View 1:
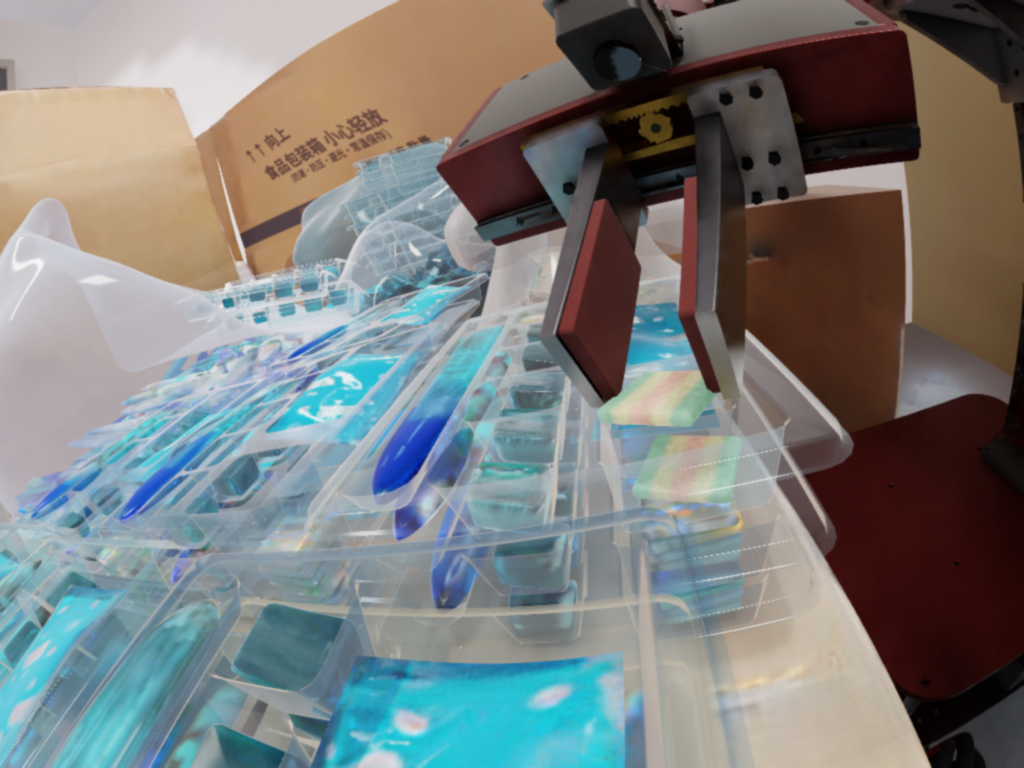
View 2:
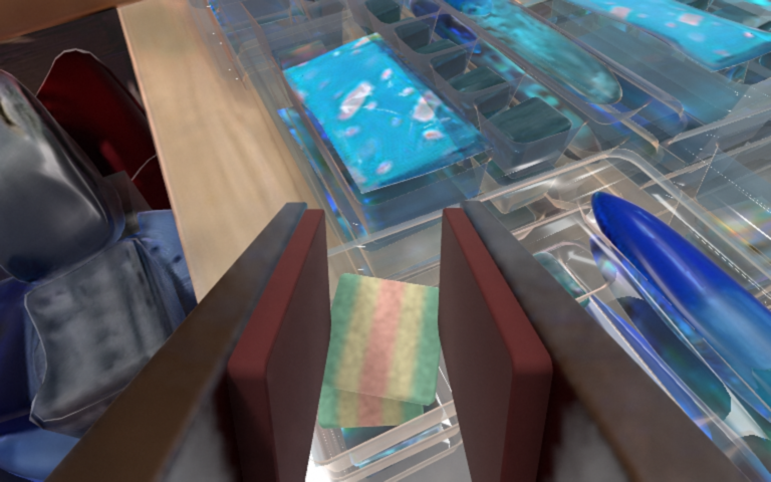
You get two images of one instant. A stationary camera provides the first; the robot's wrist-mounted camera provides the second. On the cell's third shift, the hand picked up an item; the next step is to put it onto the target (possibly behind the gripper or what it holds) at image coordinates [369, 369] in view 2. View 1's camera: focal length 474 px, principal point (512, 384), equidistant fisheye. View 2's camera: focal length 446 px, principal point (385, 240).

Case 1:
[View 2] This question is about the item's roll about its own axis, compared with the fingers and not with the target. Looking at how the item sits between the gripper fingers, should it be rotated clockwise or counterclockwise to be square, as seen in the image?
Counterclockwise

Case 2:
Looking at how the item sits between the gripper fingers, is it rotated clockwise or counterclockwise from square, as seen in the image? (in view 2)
Clockwise

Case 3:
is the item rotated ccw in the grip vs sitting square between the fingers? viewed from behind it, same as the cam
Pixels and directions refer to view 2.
no

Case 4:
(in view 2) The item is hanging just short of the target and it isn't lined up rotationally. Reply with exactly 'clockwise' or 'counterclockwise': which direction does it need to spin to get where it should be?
counterclockwise

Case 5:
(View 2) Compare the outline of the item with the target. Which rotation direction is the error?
Clockwise

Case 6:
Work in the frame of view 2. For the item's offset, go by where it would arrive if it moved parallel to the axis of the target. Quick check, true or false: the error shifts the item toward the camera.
True

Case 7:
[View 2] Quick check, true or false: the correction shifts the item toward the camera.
False

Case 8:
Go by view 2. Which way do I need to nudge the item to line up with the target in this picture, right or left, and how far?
Left, 3.8 mm

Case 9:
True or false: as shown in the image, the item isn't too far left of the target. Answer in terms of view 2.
True

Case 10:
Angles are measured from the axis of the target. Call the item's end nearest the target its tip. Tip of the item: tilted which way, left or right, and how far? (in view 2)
3.7° to the left

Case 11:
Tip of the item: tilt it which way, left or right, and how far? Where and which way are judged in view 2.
3.7° to the right

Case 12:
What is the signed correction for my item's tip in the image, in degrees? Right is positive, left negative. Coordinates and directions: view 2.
3.7°

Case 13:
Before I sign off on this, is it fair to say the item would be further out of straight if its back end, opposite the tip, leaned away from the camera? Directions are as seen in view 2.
No

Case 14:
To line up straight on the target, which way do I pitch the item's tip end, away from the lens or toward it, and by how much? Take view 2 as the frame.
Toward the lens, 4.7°

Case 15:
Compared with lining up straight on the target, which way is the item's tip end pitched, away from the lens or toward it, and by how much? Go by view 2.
Away from the lens, 4.7°
